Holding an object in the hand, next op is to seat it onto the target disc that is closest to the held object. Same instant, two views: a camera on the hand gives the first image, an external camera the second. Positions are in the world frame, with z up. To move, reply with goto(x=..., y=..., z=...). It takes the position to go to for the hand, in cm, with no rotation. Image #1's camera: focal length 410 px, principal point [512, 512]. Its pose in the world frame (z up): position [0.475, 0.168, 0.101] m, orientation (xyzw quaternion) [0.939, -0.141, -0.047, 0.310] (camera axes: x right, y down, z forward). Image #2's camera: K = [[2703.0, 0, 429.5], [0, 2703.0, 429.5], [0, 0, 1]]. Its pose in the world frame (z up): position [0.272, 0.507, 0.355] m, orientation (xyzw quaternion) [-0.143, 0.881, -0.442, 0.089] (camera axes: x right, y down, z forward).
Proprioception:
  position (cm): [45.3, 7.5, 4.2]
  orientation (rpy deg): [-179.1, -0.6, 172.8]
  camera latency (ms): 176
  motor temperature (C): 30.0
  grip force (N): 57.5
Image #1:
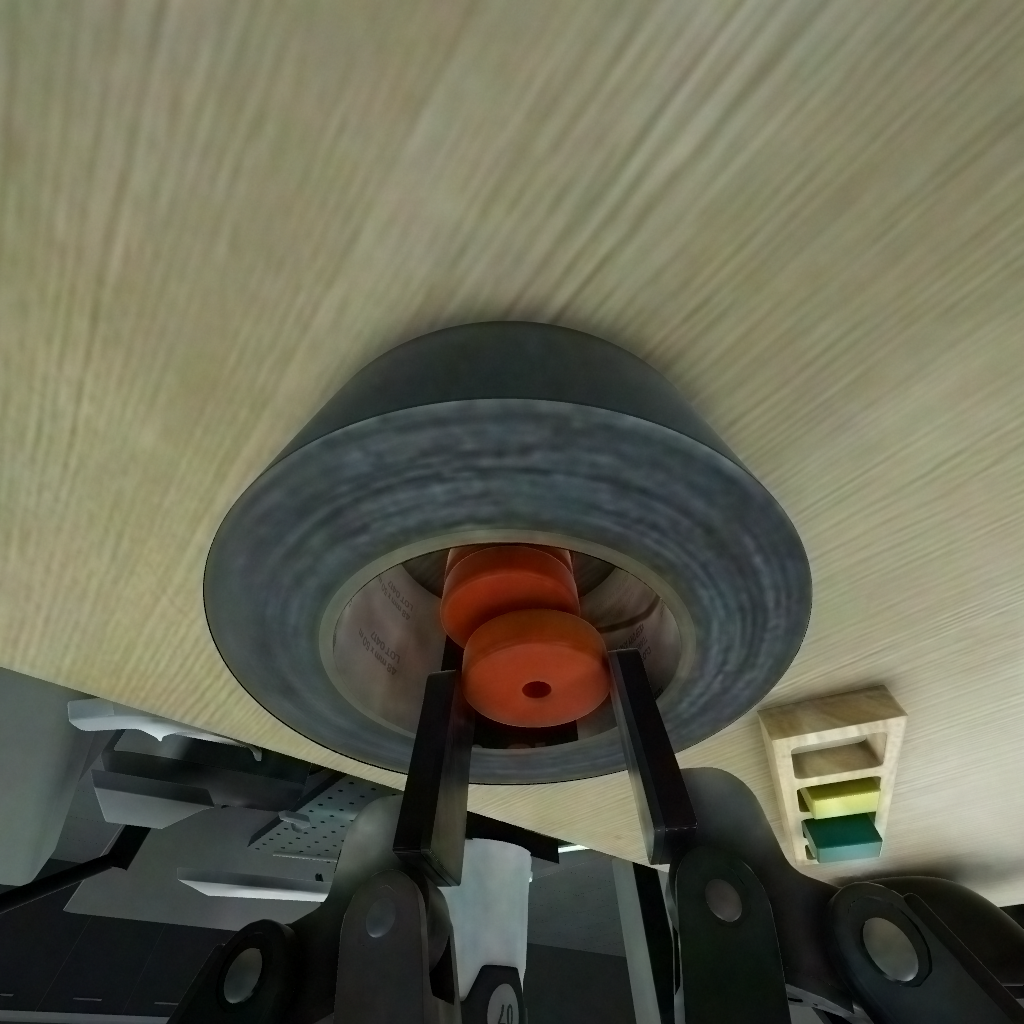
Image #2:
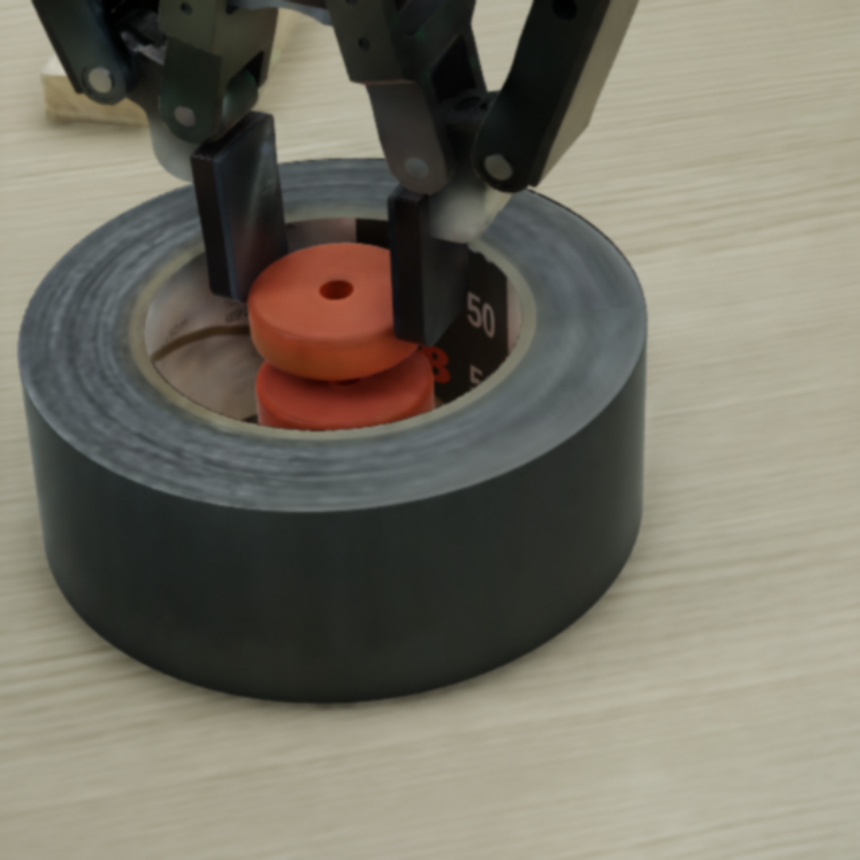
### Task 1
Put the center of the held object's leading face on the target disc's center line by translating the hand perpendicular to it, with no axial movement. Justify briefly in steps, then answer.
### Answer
Now at [45.3, 7.5, 4.2]
Move by [-0.4, 0.9, 0.0]
x: 45.3 - 0.4 = 44.9
y: 7.5 + 0.9 = 8.4
z: 4.2 + 0.0 = 4.2
Final answer: goto(x=44.9, y=8.4, z=4.2)
